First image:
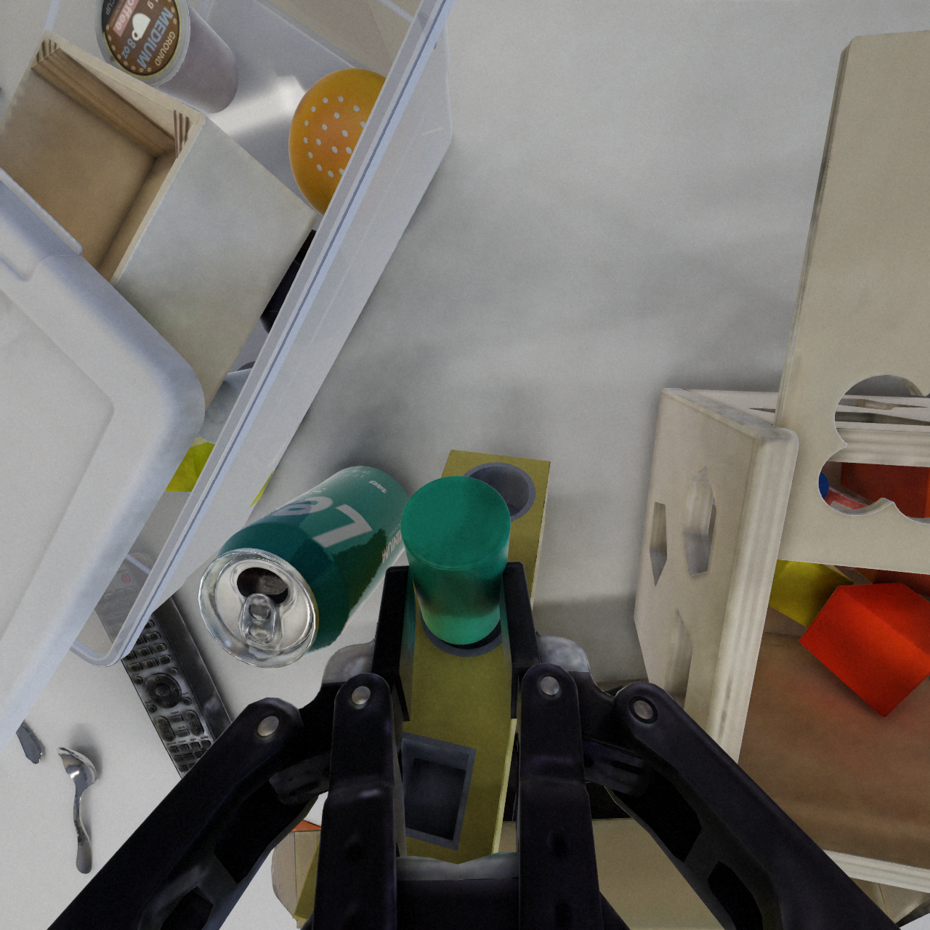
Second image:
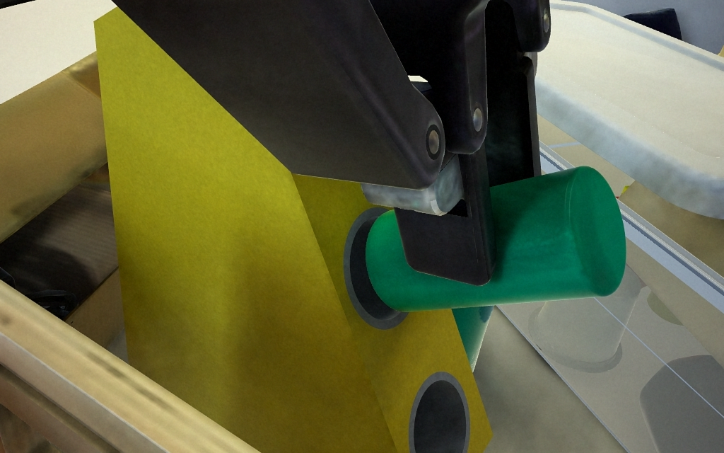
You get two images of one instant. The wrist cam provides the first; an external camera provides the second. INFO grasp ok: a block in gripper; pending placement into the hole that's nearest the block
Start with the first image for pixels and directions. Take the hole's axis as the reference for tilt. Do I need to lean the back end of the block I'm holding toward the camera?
No.
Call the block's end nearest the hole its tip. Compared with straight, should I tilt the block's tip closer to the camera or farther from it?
Closer to the camera.
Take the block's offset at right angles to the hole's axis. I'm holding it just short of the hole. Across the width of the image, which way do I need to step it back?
To the right.
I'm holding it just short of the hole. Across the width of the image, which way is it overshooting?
To the left.
